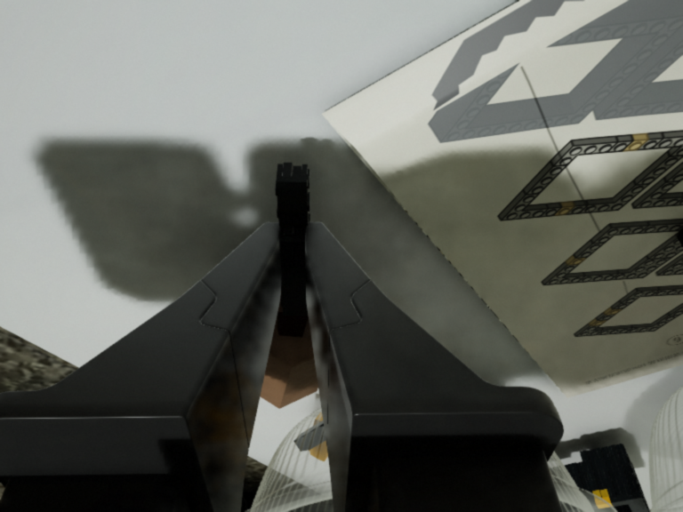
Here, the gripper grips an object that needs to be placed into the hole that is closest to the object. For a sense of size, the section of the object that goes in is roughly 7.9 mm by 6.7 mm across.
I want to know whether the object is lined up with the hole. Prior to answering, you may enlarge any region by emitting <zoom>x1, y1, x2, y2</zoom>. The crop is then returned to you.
<zoom>200, 220, 370, 390</zoom>
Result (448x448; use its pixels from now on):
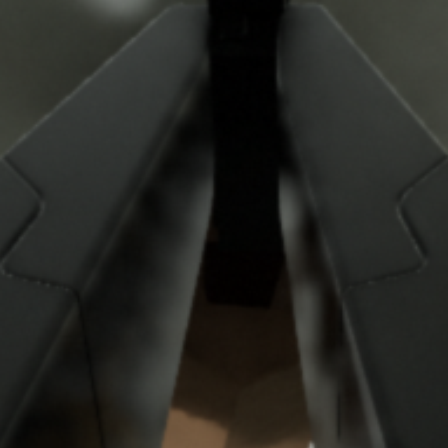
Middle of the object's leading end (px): (253, 227)
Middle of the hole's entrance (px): (245, 275)
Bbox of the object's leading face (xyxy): [218, 202, 288, 252]
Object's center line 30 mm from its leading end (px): (245, 14)
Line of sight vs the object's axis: 40°
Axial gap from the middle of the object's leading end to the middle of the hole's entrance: 6.5 mm
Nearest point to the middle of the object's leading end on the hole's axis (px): (255, 241)
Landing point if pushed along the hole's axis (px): (244, 261)
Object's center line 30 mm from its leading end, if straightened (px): (304, 37)

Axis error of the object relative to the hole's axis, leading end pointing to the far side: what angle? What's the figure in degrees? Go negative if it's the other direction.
-3

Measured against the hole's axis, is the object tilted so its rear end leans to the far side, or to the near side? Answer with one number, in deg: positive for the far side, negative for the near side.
3

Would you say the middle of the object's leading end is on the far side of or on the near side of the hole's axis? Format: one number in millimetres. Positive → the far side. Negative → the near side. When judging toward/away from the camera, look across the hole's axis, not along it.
1.7

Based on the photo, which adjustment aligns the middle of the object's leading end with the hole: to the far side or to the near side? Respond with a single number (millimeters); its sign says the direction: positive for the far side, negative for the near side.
-1.7

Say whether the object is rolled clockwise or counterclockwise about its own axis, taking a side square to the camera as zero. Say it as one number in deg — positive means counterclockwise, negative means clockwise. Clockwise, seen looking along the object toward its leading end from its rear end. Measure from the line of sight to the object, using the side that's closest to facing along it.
-4

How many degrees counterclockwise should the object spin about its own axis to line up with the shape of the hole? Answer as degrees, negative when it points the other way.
1
